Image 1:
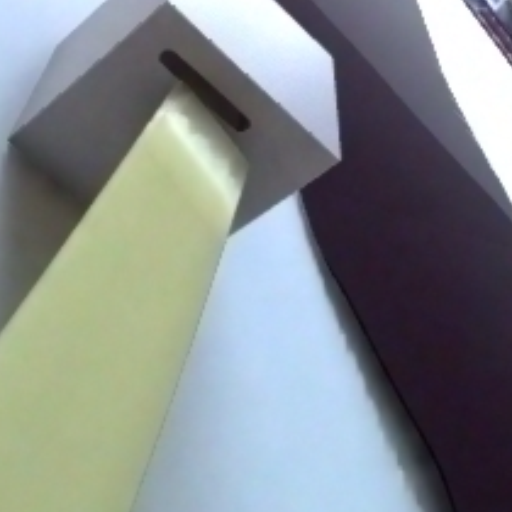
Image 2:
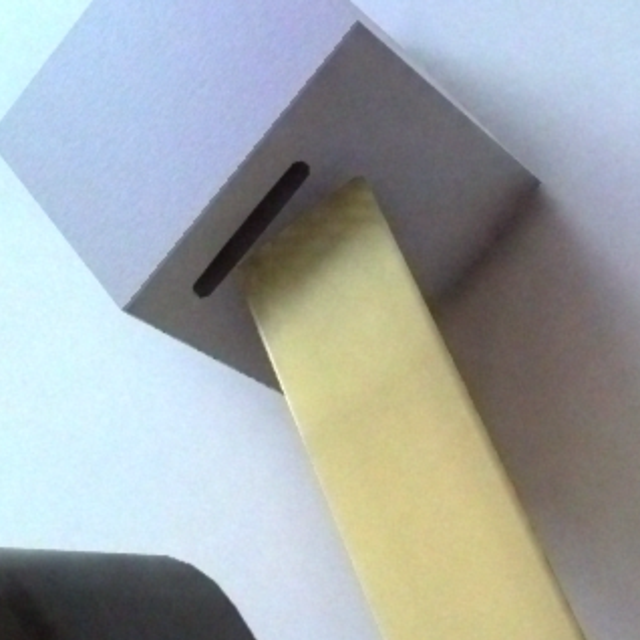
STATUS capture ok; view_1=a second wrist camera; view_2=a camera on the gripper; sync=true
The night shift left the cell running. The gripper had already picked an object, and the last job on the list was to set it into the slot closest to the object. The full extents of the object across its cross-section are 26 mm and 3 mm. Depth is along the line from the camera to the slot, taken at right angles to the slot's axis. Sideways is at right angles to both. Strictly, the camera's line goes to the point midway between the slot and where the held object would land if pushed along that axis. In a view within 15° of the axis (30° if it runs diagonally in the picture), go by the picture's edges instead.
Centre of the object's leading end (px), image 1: (212, 126)
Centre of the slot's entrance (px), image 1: (205, 91)
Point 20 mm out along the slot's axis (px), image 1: (196, 141)
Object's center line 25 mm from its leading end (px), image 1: (192, 170)
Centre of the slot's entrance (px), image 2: (250, 230)
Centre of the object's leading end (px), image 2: (300, 226)
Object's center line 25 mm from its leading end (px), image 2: (348, 336)
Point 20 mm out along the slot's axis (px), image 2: (314, 303)
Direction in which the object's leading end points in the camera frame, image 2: [-0.36, -0.79, 0.50]
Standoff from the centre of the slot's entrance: 4.9 mm
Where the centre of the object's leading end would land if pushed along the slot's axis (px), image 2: (284, 209)
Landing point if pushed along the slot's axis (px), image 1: (214, 114)

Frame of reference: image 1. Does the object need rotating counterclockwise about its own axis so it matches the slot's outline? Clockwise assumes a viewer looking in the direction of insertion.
Yes

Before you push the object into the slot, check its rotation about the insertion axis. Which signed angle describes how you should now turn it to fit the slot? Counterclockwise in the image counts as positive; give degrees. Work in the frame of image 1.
+5°

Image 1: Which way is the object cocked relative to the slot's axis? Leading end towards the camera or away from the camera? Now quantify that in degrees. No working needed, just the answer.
12° away

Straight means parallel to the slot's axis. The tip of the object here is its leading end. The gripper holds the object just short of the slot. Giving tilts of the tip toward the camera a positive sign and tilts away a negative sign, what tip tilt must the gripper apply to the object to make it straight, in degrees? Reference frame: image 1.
+12°

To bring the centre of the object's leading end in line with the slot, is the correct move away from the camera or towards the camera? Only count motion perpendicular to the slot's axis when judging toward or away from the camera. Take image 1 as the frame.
Towards
